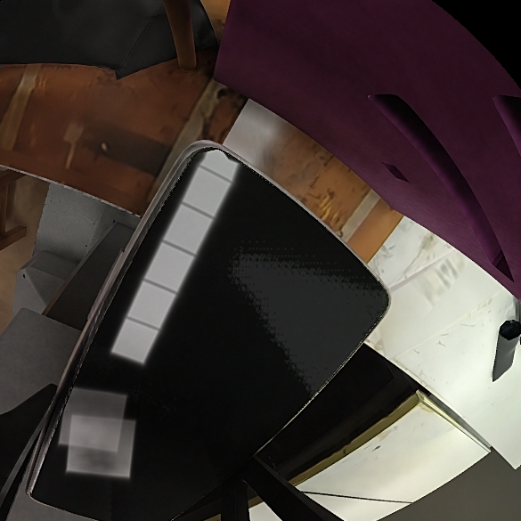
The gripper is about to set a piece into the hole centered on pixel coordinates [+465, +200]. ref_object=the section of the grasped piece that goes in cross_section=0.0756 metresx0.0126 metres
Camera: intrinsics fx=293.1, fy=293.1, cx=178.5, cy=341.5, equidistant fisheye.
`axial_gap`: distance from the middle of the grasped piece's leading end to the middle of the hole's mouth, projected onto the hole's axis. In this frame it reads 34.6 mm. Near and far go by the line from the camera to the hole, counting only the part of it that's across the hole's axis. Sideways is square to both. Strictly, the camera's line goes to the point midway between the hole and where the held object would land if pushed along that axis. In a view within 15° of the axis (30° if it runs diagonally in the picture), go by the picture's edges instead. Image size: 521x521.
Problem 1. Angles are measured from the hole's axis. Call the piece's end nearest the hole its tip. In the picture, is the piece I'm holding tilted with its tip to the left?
Yes

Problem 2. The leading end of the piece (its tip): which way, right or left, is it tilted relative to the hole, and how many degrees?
Left, 3°

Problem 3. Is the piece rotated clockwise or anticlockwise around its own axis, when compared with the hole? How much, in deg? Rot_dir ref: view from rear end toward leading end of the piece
1° clockwise

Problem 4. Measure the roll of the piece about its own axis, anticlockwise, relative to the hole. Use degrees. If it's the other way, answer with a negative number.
-1

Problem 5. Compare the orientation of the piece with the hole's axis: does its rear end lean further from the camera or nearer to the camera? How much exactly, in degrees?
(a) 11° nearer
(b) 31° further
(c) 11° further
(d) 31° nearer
a

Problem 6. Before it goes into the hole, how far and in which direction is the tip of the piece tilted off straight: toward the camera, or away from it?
11° away from the camera

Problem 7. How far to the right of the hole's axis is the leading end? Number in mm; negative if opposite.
-30

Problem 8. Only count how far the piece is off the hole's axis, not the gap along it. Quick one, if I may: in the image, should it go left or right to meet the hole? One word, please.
right
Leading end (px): (316, 217)
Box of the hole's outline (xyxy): [364, 92, 515, 283]
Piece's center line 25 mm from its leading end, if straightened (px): (265, 287)
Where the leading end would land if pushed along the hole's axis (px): (382, 119)
